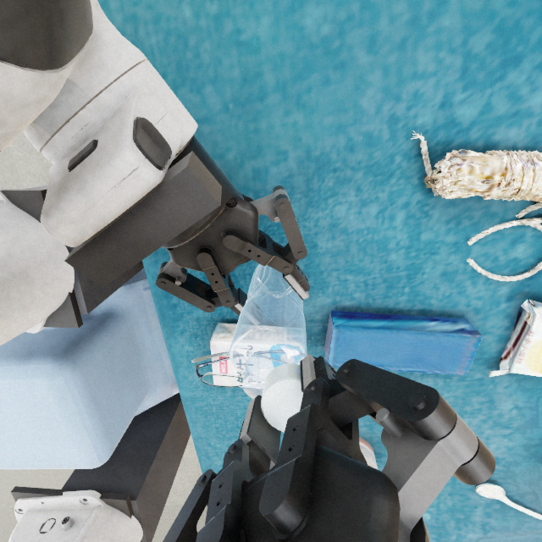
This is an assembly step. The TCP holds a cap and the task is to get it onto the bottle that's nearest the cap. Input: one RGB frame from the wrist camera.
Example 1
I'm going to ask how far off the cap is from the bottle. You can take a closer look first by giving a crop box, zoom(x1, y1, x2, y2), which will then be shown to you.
zoom(220, 290, 380, 450)
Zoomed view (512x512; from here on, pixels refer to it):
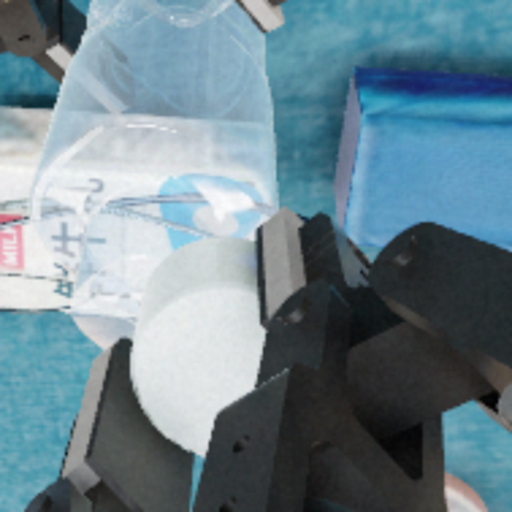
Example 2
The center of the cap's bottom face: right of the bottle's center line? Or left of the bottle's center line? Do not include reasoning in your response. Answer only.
Right
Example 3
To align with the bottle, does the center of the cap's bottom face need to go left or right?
Left
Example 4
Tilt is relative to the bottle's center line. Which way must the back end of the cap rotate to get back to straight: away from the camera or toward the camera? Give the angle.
Away from the camera, 13°
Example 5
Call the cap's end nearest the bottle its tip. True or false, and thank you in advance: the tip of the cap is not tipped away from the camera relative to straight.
False
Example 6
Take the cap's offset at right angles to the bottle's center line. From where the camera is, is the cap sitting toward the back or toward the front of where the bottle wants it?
front
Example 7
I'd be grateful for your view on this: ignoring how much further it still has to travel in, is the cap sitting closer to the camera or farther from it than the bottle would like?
closer
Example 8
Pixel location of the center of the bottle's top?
(141, 314)
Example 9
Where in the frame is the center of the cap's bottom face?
(229, 320)
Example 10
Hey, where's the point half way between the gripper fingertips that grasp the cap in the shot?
(225, 335)
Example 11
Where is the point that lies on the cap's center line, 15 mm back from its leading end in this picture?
(228, 365)
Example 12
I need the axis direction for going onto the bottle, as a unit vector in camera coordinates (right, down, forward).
[0.07, -0.37, 0.92]
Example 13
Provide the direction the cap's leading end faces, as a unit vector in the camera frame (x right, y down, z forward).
[0.08, -0.16, 0.98]
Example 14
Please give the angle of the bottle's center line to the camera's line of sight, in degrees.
42°
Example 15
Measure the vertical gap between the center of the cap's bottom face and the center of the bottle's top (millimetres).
6 mm
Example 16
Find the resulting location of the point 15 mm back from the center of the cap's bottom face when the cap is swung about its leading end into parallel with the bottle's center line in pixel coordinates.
(228, 381)
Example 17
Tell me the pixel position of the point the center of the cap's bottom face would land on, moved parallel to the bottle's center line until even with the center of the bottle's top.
(230, 299)
